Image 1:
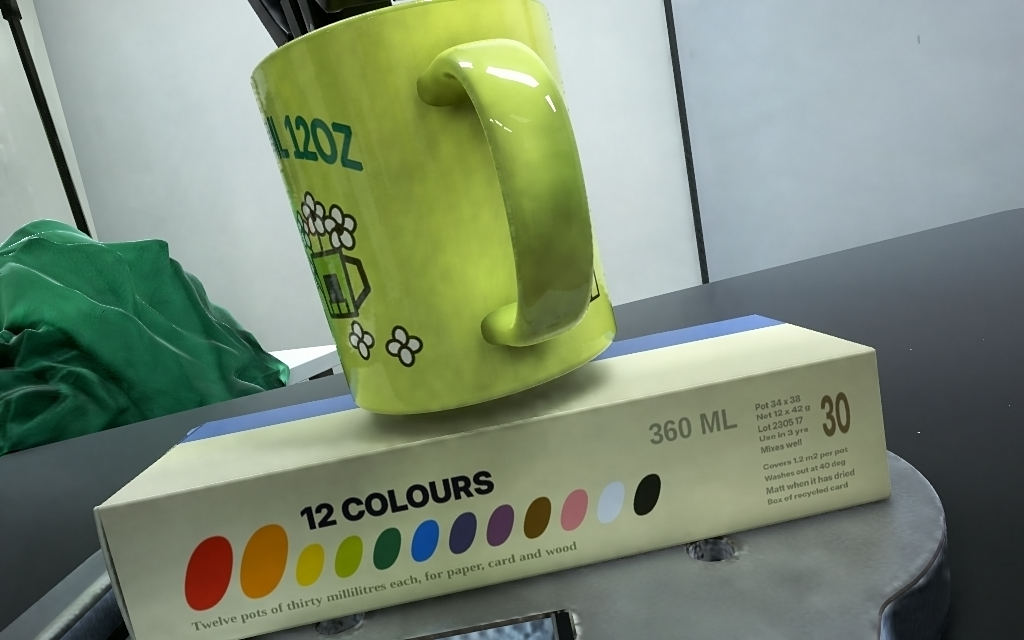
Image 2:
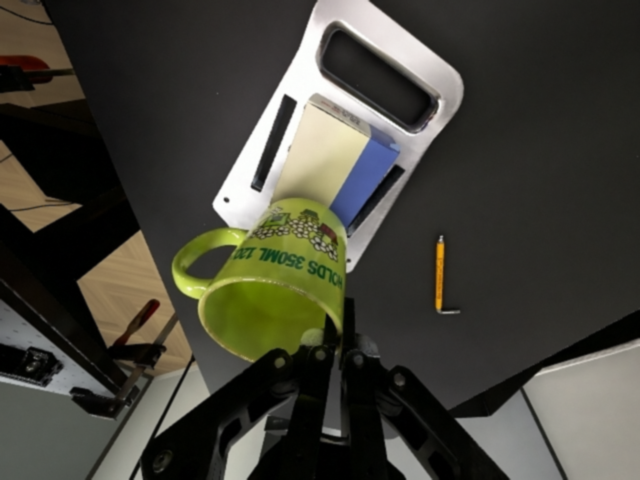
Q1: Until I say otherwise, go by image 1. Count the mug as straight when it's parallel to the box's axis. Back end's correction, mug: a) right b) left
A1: a
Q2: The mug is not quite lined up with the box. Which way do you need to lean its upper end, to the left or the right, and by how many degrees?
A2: To the right, 4.0°
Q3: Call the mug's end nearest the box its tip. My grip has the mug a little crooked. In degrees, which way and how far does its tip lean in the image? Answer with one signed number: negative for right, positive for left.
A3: -4.0°
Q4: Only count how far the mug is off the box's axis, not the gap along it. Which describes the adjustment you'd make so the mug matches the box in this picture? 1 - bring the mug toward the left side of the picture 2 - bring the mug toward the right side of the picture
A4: 1
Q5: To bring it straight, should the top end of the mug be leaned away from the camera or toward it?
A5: Lean it 1.8 degrees away from the camera.
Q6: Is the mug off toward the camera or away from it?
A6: away
